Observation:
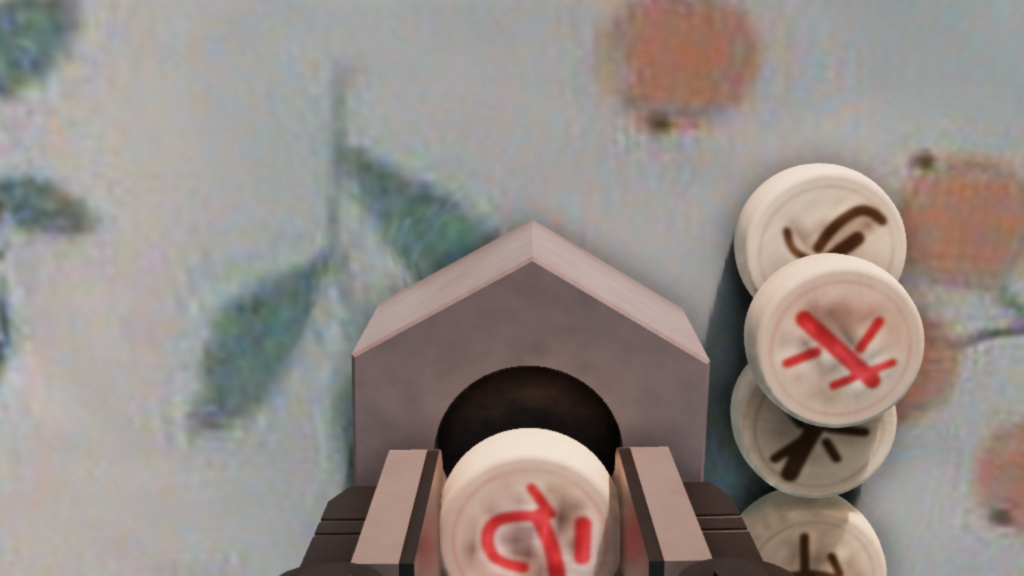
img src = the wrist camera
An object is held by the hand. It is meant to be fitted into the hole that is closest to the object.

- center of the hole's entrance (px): [528, 456]
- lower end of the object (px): [529, 509]
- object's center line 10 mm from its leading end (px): [529, 541]
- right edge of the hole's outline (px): [623, 457]
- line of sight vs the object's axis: 24°
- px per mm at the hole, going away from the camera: 6.8
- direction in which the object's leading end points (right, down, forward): [0.01, -0.23, 0.97]
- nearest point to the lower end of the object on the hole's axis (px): [528, 460]
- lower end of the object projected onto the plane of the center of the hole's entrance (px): [529, 505]
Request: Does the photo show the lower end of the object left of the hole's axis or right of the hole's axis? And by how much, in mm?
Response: 0 mm
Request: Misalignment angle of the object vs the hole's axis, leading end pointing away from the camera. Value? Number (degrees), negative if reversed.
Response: 0
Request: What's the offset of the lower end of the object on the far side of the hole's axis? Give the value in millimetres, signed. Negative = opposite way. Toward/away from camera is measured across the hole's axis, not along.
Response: 7
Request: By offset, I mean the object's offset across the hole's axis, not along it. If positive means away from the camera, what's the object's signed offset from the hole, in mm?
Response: +7 mm
